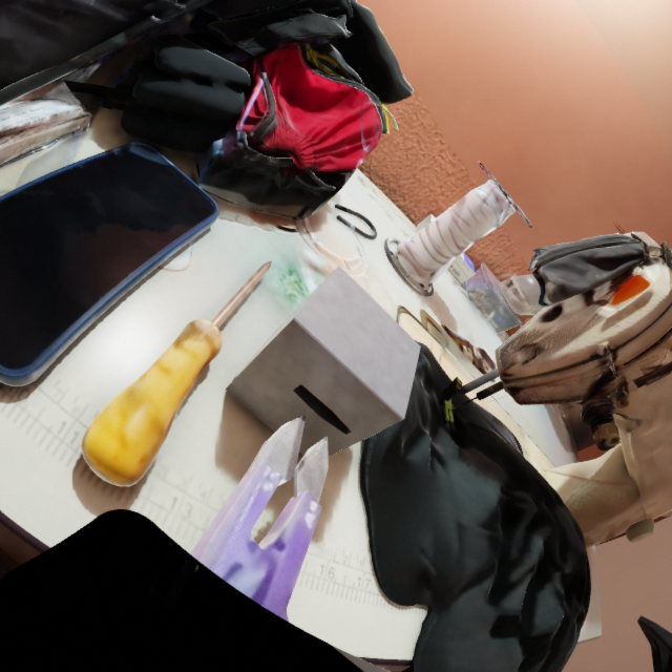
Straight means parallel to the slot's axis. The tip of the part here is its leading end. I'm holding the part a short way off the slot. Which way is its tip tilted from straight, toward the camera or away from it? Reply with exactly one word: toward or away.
away
